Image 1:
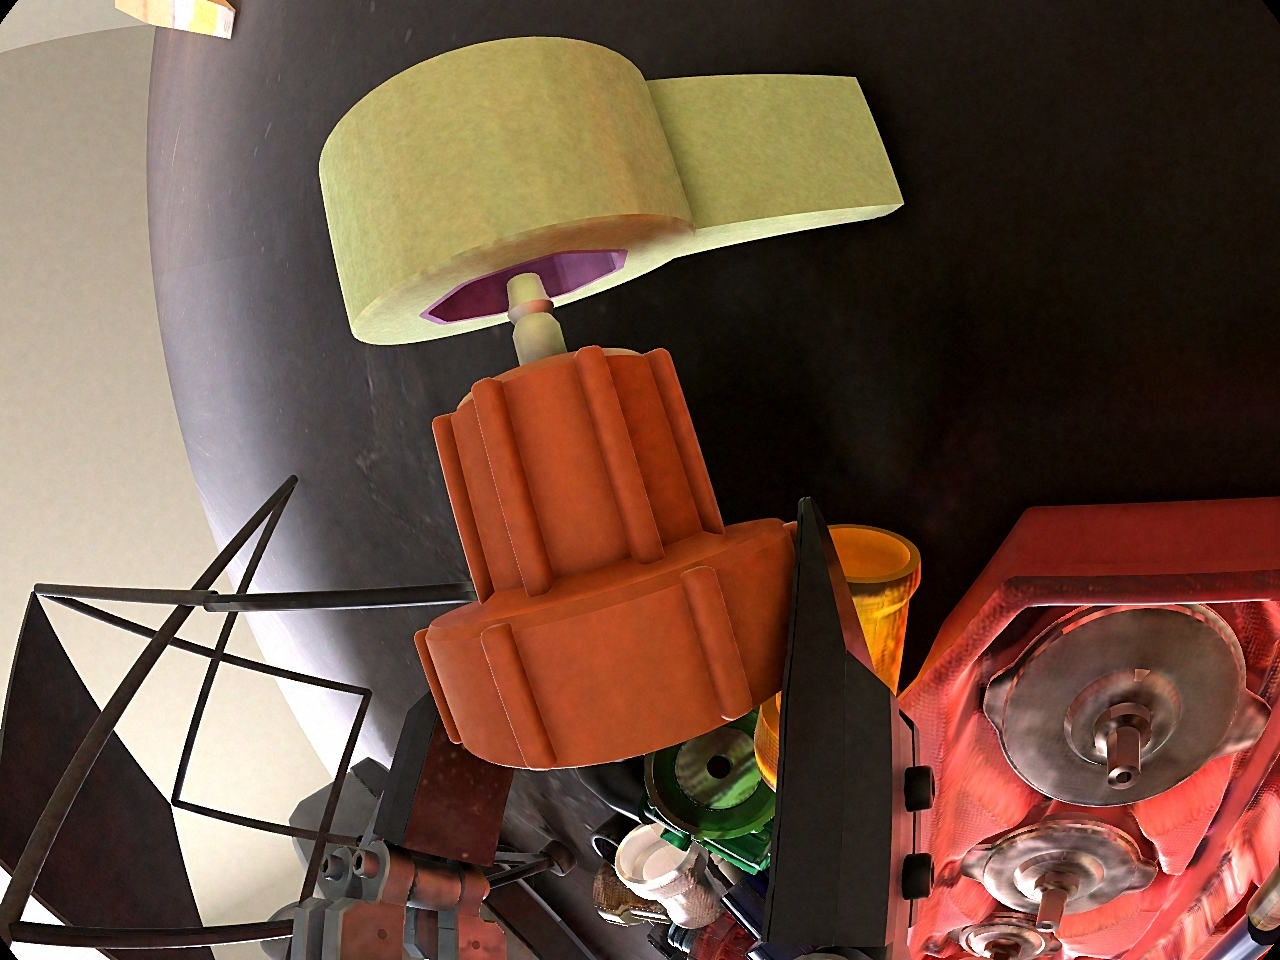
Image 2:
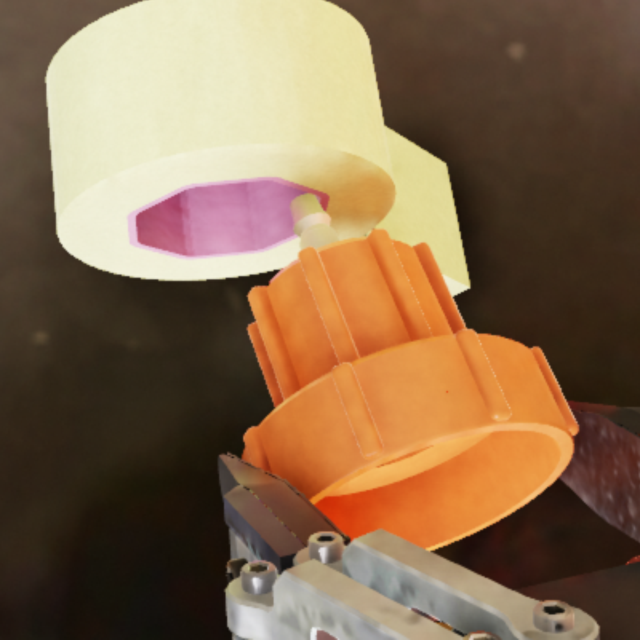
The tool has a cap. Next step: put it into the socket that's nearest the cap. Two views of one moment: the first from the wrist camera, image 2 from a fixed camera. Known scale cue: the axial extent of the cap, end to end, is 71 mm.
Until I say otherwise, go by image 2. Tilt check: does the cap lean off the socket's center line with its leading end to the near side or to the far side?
far side

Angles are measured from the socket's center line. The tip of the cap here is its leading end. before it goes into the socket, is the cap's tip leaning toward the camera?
no

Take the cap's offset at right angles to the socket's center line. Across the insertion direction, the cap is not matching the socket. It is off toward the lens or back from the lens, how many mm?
Toward the lens, 12.1 mm.

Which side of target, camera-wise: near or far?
Near.

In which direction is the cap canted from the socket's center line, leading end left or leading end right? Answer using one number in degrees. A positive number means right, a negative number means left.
-11

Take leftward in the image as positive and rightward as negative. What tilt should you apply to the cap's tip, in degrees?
-11°

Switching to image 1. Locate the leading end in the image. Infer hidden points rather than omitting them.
(523, 281)

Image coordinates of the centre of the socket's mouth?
(526, 288)

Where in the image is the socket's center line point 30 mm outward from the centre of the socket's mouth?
(565, 420)

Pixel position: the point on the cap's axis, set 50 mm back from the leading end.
(601, 559)

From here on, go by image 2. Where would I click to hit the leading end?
(302, 202)

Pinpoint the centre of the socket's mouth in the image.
(227, 220)

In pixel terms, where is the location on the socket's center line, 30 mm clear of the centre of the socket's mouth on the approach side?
(243, 348)

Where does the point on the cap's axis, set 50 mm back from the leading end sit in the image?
(384, 405)

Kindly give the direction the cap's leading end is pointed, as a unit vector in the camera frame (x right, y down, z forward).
[-0.29, -0.79, 0.54]

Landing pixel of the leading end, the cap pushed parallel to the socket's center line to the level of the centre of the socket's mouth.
(301, 189)

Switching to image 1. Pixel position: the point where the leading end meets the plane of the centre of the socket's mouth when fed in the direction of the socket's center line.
(518, 265)
